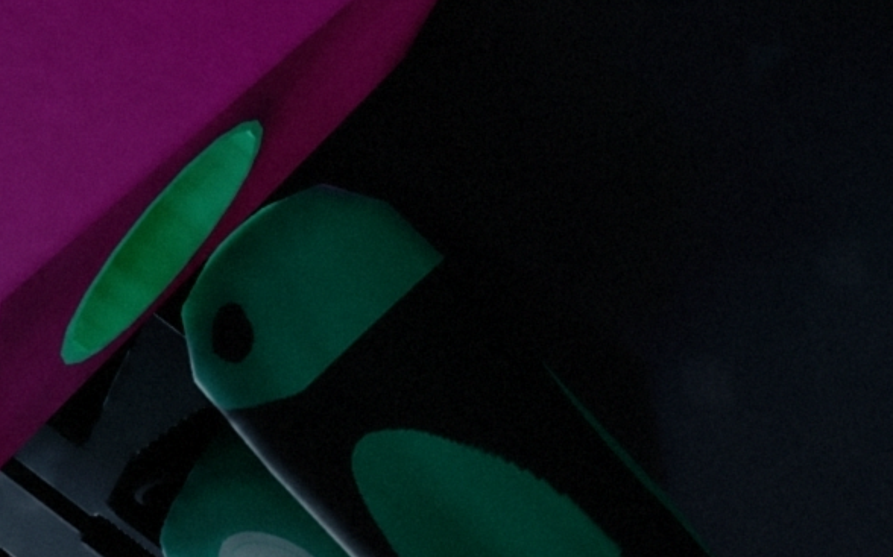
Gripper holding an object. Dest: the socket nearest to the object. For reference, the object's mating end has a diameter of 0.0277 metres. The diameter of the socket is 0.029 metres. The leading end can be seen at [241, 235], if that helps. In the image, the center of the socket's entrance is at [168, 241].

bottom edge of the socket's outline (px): [79, 353]
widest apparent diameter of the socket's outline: 280 px
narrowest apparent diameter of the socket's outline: 59 px
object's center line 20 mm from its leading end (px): [372, 375]
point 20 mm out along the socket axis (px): [318, 355]
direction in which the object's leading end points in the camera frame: [-0.69, -0.72, 0.06]
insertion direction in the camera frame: [-0.80, -0.60, 0.03]
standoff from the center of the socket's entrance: 6.0 mm
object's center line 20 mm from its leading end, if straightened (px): [394, 350]
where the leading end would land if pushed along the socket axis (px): [195, 201]
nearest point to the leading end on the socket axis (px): [213, 276]
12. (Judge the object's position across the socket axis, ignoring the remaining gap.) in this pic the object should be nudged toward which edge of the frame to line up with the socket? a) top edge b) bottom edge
b
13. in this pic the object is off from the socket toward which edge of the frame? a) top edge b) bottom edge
a
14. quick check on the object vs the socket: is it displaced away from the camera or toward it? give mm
toward the camera, 2.1 mm
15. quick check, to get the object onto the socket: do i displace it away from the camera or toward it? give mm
away from the camera, 2.1 mm
